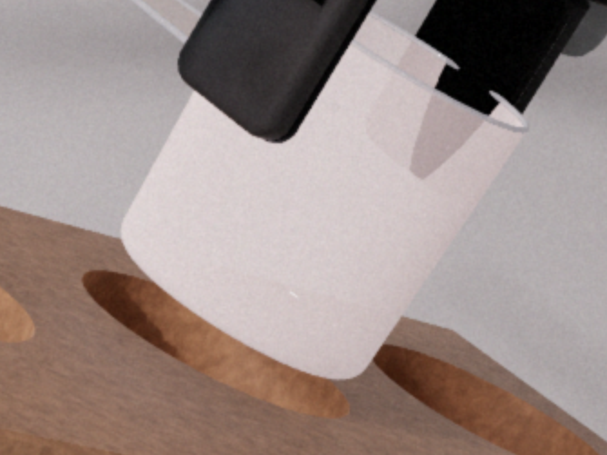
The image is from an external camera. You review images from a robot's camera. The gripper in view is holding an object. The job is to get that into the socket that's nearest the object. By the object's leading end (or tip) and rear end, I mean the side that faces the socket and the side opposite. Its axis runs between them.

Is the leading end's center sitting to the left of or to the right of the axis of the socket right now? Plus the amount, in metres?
Right, 0.0002 m
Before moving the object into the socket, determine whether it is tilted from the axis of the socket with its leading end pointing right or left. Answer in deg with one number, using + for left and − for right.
4
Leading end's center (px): [235, 309]
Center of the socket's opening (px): [216, 343]
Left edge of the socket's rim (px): [83, 274]
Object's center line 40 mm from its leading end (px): [369, 90]
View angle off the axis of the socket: 78°
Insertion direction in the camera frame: [-0.45, 0.87, 0.20]
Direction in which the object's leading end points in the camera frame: [-0.51, 0.83, 0.20]
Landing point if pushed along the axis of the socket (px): [217, 343]
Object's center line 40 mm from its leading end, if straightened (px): [352, 81]
